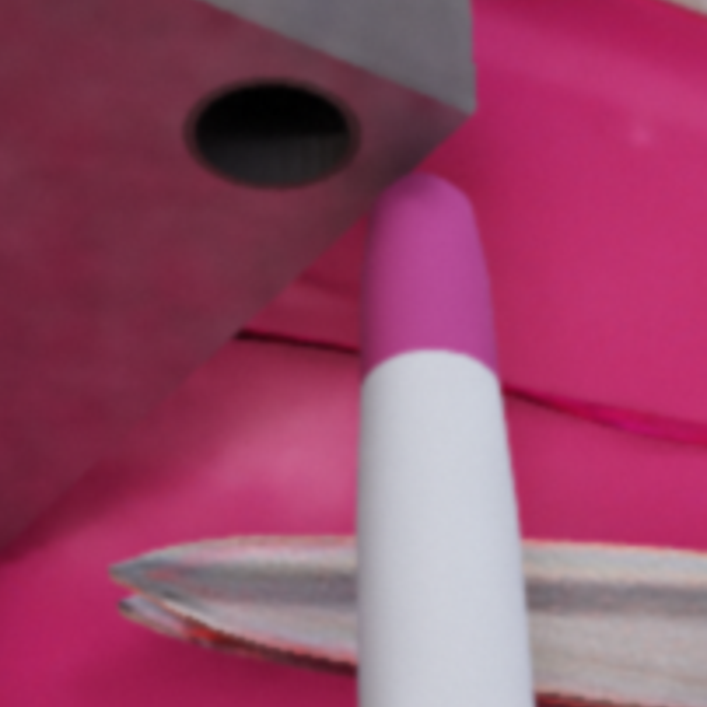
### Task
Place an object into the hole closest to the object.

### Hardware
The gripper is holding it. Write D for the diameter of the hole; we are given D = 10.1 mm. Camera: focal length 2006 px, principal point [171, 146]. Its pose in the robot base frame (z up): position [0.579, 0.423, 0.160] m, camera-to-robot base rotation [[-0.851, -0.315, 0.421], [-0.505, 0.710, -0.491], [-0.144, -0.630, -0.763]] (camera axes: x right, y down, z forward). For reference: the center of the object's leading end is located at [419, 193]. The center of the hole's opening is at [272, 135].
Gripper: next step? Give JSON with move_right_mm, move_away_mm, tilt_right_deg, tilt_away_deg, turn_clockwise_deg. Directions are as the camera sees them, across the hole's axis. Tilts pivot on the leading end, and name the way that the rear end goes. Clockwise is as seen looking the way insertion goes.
{"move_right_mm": -9.6, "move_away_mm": -5.0, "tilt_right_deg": 0, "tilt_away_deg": 7, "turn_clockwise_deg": 0}
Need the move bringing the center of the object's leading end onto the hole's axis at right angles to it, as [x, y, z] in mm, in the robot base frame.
[8.2, 4.3, 5.7]
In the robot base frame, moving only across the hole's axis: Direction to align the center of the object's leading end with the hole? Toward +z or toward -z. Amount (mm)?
6 mm +z
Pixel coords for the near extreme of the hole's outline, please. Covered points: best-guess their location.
[269, 84]
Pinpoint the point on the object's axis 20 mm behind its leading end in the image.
[432, 435]
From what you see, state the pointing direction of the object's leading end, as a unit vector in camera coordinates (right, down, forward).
[0.05, -0.70, 0.72]
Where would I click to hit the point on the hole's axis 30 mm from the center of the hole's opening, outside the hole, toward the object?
[261, 551]
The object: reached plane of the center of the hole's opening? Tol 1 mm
Yes
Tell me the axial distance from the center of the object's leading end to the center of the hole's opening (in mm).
1
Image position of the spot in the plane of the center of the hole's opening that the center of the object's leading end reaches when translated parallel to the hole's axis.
[419, 182]
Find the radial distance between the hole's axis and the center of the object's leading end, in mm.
11
